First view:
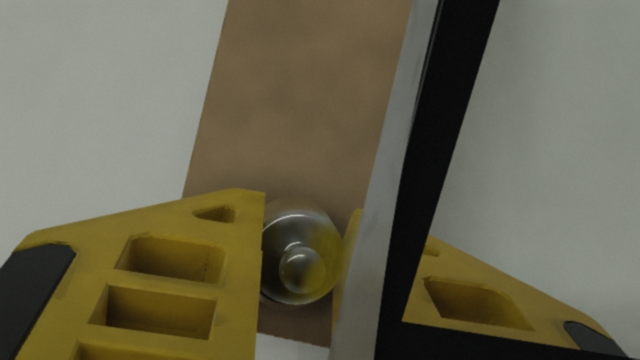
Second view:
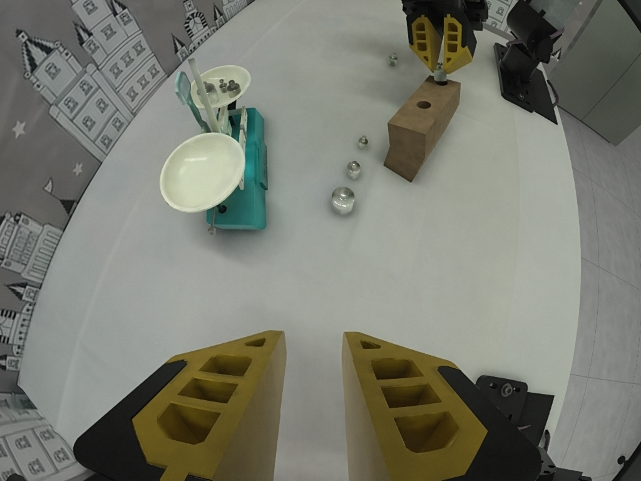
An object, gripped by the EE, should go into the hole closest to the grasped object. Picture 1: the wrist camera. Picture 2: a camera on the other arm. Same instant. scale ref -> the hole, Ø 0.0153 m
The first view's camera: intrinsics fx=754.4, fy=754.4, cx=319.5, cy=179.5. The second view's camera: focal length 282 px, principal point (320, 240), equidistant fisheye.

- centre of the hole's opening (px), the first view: (286, 265)
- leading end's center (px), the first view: (290, 239)
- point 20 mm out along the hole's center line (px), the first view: (286, 269)
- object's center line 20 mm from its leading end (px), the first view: (302, 271)
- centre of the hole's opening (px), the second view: (441, 82)
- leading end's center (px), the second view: (440, 80)
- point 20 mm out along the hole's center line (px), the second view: (441, 67)
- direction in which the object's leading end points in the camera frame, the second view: [0.21, 0.69, 0.69]
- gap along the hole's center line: 5.7 mm
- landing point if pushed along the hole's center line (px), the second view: (440, 84)
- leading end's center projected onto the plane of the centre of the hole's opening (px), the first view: (290, 239)
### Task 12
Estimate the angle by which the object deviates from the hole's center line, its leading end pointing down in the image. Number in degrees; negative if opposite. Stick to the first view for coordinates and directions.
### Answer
-13
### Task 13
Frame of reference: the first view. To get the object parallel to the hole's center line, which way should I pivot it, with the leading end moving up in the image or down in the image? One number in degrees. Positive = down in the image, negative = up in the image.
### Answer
+13
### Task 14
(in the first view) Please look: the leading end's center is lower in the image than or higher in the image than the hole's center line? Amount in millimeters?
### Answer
higher, 4.4 mm
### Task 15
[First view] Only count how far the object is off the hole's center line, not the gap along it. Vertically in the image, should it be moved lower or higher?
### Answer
Lower
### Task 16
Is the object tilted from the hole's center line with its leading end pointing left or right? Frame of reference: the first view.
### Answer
left
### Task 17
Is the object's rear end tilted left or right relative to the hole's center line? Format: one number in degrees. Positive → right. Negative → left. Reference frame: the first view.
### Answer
+5
